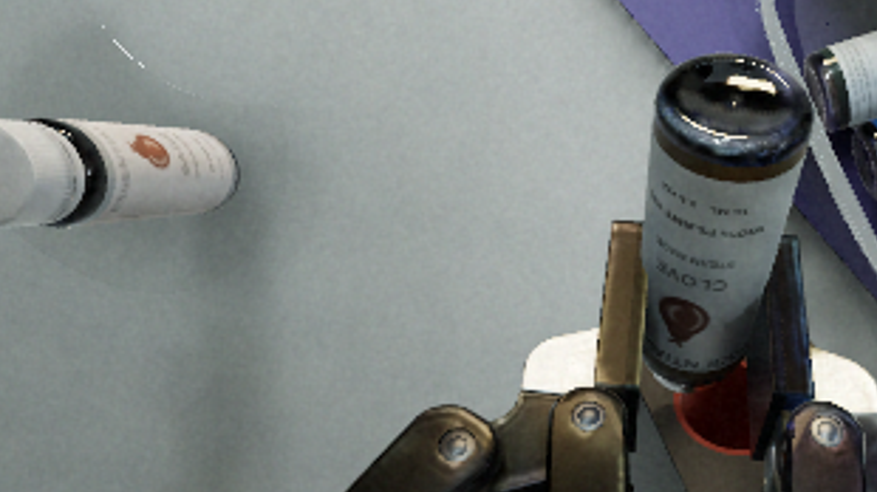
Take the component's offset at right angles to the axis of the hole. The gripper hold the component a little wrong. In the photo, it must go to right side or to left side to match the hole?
Right side

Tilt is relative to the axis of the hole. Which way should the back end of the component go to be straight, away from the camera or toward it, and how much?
Away from the camera, 7 degrees.
